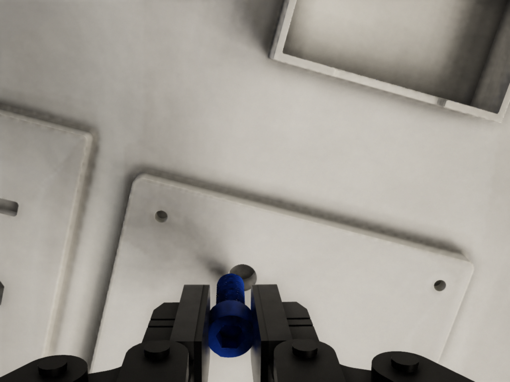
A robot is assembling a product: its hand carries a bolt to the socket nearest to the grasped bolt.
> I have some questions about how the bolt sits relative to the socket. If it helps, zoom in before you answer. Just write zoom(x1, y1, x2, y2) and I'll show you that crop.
zoom(180, 240, 300, 360)
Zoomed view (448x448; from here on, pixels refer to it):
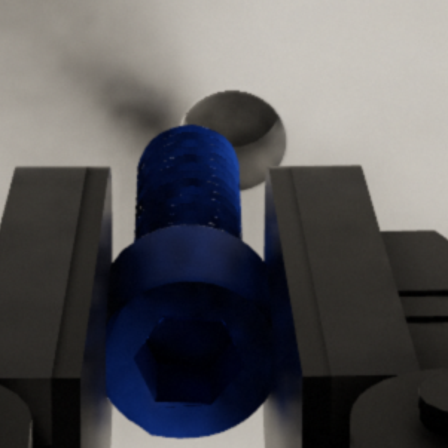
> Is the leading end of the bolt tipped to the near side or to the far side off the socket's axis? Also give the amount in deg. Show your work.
If it were straight, the bolt would be seen about 24° from end-on
It's seen about 28° from end-on
Its back end leans 28 - 24 = 4° to the far side, so its leading end points to the near side
So: Near side, 4 degrees
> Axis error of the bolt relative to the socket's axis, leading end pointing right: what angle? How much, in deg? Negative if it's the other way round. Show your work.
Leading end at (188, 168)
20 mm back along its center line: (188, 298)
If it were straight, that would be at (184, 280)
The difference has a component of 4.3 px right
At about 13.83 px/mm, that's 4.3 / 13.83 = 0.3 mm
Its back end leans asin(0.3 / 20) = 1° that way, so its leading end points left
So: -1
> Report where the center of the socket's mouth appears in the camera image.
(231, 141)
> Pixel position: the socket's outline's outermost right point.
(285, 142)
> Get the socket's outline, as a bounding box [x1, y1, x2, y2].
[178, 92, 284, 190]
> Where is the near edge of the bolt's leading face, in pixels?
(189, 122)
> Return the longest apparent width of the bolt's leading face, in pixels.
102 px
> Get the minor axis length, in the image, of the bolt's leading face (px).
90 px
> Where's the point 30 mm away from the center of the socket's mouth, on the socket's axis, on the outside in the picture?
(233, 309)
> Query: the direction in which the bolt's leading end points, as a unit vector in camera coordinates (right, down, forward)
[-0.04, -0.32, 0.95]
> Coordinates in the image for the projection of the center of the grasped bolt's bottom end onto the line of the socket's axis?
(232, 168)
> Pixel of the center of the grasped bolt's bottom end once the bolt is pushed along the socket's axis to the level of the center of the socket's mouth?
(189, 141)
